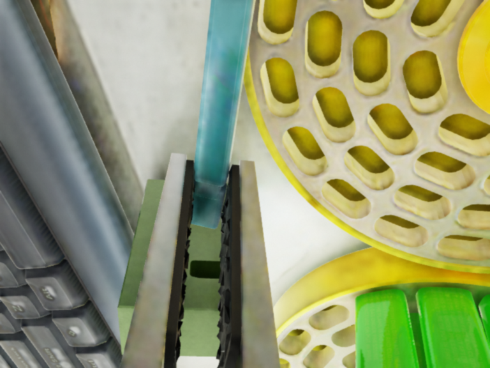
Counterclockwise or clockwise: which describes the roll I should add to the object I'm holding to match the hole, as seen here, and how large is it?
Counterclockwise, 13°.
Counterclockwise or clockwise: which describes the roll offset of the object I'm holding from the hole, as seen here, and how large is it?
Clockwise, 13°.
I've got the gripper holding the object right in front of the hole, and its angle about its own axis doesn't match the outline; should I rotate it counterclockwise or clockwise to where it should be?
Rotate it 13° counterclockwise.
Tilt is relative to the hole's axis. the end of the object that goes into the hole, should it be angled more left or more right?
right
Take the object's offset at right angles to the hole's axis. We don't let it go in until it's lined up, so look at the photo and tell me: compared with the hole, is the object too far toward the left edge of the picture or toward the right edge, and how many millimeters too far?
Toward the left edge, 2.9 mm
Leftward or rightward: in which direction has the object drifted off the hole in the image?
Leftward
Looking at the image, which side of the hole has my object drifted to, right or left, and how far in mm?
Left, 2.9 mm
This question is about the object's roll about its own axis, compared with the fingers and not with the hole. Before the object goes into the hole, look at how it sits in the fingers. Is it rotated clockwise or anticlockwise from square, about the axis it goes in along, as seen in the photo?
It's rotated clockwise from square.
